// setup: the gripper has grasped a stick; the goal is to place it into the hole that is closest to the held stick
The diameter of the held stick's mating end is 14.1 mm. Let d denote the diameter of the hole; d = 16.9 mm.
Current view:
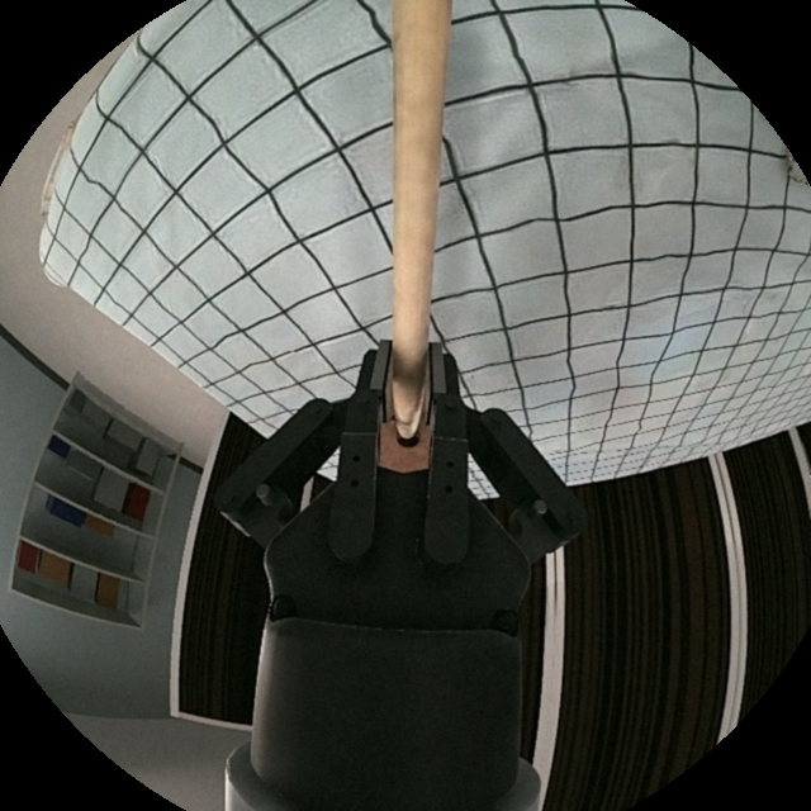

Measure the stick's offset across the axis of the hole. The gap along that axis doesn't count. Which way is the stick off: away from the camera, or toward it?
away

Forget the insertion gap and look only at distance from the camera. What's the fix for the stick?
Move it toward the camera.

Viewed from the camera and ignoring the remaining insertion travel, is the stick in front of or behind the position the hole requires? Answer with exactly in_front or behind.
behind

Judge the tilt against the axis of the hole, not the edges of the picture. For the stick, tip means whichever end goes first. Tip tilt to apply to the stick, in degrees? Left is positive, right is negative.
-2°

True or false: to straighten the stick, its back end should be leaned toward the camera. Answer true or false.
true
